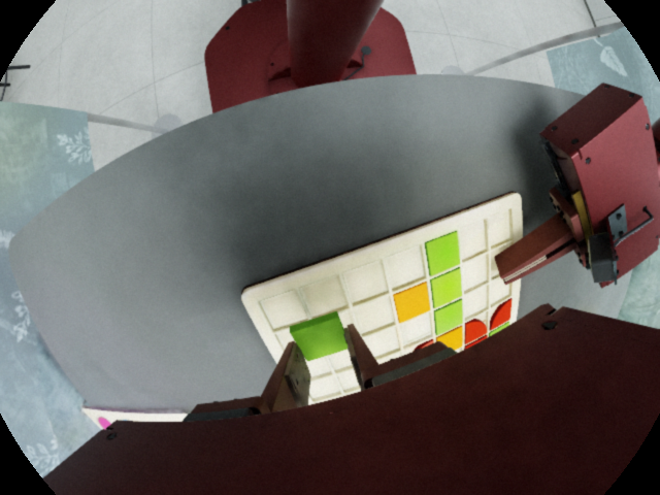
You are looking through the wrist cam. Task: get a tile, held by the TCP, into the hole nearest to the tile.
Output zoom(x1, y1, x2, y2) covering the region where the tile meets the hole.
zoom(240, 270, 400, 430)
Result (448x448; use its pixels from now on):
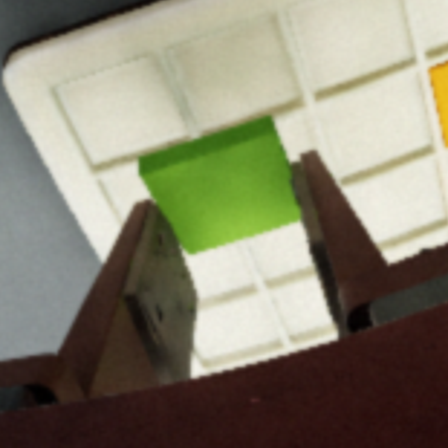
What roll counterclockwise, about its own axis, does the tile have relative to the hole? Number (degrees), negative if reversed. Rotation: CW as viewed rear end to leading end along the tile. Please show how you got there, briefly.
Across its leading end, its midline runs from [162, 202] to [289, 161]
Matched to the hole, that would run from [161, 201] to [290, 162]
So it's rolled about 1° counterclockwise
So: 1
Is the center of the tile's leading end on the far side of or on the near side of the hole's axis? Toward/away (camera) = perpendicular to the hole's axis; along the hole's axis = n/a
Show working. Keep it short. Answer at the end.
Leading end at [225, 182], hole at [237, 78]
Gap along the axis ≈ 34.6 mm
Pushed straight in, it lands at [212, 93]
Its miss has a component of 10.1 px to the far side
Scale that way ≈ 3.68 px/mm
Offset = 10.1 / 3.68 = 2.7 mm
So: Far side
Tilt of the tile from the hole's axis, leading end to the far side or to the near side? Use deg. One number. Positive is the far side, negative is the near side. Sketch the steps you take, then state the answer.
Leading end at [225, 182]
10 mm back along its center line: [232, 220]
If it were straight, that would be at [230, 215]
The difference has a component of 5.4 px to the far side
At about 4.09 px/mm, that's 5.4 / 4.09 = 1.3 mm
Its rear end leans asin(1.3 / 10) = 7° that way, so its leading end points to the near side
So: -7
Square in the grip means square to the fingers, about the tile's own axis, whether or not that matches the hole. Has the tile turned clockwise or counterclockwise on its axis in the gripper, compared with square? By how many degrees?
Counterclockwise, 2 deg
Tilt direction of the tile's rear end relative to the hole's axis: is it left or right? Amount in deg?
Right, 1 deg
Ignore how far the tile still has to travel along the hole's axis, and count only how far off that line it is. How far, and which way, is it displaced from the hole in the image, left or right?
6.5 mm left
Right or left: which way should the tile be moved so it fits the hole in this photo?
right
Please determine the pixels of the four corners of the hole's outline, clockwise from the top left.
[163, 48], [276, 11], [306, 106], [201, 139]
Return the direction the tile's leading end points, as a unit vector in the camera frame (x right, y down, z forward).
[-0.16, -0.42, 0.89]
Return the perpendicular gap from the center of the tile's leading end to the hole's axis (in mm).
7.1 mm
